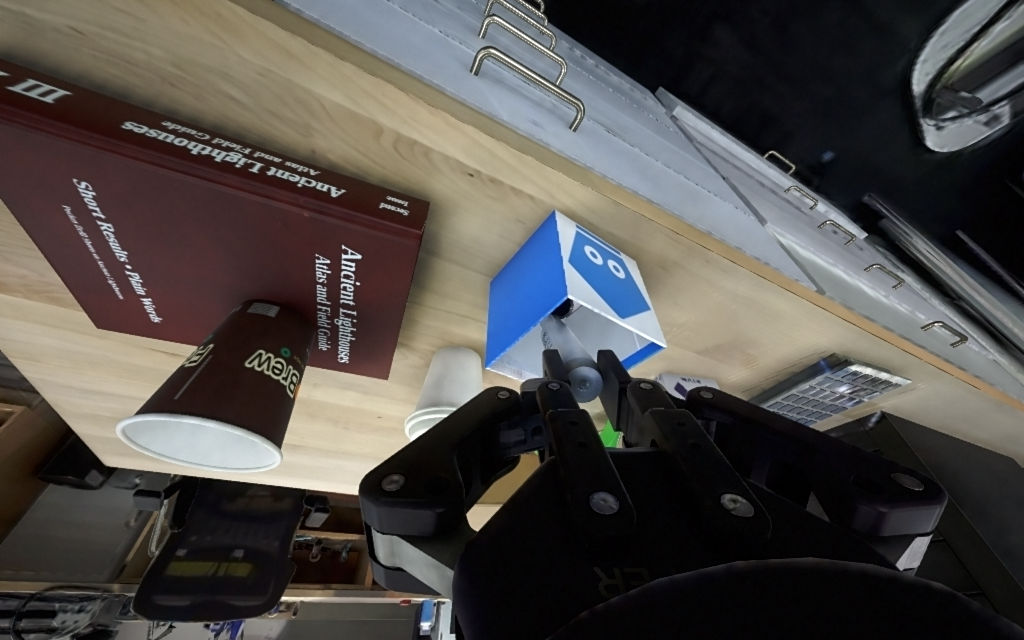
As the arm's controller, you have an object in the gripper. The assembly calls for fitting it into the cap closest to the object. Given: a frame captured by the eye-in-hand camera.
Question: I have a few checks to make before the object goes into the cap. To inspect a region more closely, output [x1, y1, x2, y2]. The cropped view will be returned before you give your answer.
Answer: [500, 270, 600, 370]
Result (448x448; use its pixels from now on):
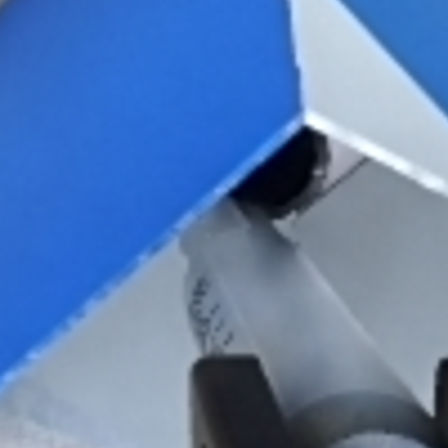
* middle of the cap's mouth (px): [266, 158]
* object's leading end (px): [226, 242]
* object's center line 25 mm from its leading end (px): [246, 276]
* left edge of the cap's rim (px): [214, 157]
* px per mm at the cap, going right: 5.8
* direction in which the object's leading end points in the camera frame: [-0.02, -0.20, 0.98]
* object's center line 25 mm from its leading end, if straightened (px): [240, 272]
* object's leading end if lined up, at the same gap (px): [269, 161]
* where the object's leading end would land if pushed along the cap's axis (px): [224, 237]
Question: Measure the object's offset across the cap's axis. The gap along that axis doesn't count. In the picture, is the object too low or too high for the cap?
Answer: It's too low in the picture.
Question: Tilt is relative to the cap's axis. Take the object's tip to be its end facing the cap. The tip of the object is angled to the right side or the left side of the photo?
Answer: It is angled to the left side.
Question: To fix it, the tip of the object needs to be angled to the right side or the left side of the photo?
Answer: It needs to be angled to the right side.
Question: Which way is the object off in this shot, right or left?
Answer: It's off to the left.
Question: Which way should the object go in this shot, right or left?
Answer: It should go right.
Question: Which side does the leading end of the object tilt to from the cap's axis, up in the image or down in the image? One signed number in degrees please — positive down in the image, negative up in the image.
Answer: -1
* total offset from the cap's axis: 15.6 mm
